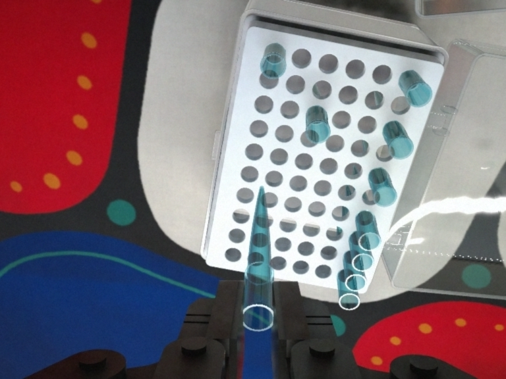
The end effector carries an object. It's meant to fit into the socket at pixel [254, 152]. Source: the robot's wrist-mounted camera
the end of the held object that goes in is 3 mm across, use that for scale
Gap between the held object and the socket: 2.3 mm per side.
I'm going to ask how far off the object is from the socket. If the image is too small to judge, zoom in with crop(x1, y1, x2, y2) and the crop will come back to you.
crop(200, 110, 330, 240)
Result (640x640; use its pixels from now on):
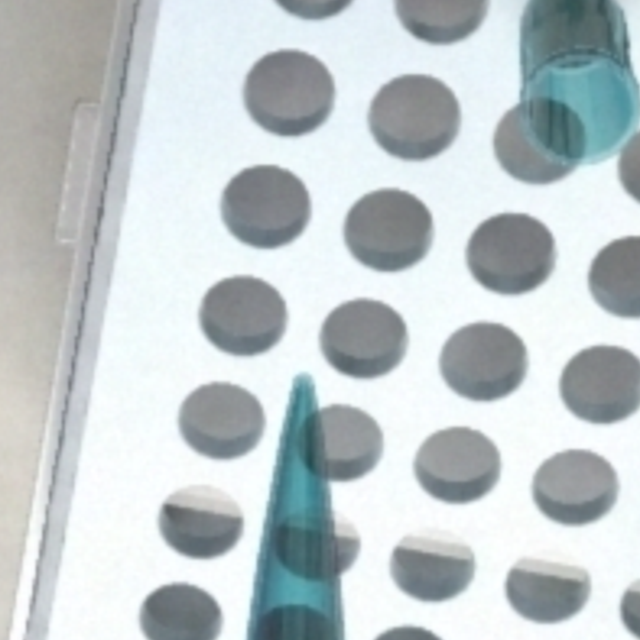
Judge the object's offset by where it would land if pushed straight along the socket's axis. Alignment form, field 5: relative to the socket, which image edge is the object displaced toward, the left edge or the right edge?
Right edge
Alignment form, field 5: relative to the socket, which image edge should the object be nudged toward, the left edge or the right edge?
Left edge
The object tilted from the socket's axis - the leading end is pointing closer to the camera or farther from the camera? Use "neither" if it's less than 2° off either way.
neither
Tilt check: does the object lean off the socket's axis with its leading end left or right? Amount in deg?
left, 1°
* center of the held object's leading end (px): (303, 381)
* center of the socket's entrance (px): (265, 206)
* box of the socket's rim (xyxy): [221, 165, 310, 247]
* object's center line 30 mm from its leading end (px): (297, 598)
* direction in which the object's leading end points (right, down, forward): [0.03, -0.47, 0.88]
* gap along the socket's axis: 32 mm
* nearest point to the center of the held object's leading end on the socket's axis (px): (244, 381)
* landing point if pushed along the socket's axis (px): (318, 206)
